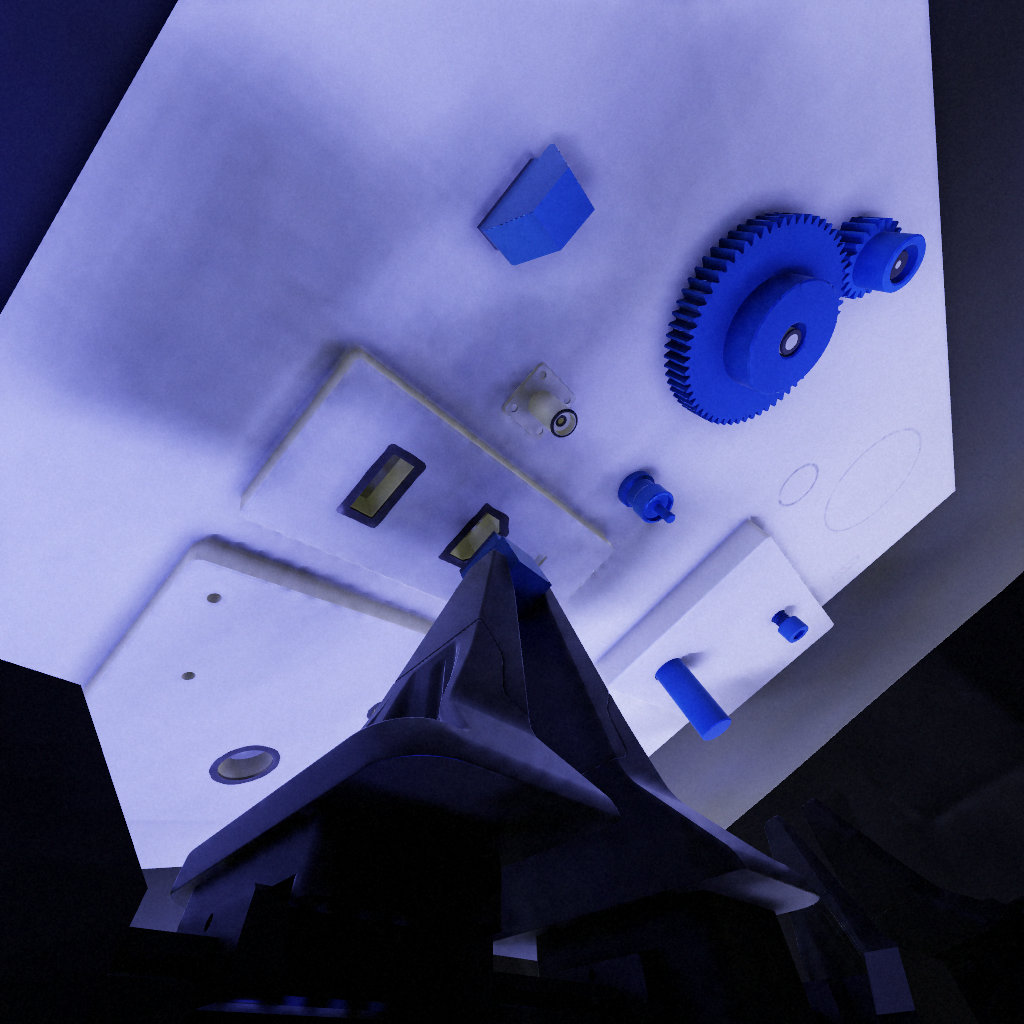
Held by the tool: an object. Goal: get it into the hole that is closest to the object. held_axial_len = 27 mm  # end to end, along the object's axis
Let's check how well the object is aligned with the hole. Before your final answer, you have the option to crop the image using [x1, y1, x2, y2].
[410, 490, 520, 600]
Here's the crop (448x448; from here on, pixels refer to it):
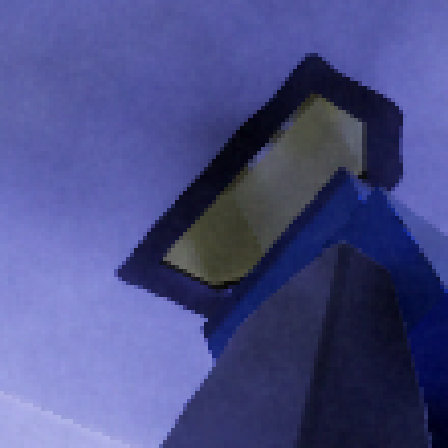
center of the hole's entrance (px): (279, 203)
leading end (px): (309, 274)
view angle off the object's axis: 30 degrees
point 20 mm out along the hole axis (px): (371, 369)
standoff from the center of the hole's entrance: 8.3 mm
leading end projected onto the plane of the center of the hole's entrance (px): (273, 209)

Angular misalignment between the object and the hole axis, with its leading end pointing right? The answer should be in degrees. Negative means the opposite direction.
1

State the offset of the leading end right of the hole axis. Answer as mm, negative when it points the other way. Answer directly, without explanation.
-0.6

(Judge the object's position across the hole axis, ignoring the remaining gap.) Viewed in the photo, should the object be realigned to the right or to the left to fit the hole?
Right

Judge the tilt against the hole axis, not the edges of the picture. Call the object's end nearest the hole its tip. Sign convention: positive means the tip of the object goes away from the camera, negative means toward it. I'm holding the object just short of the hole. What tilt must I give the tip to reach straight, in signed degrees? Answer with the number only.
-15

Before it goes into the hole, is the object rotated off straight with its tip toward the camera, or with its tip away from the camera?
It's rotated with its tip away from the camera.
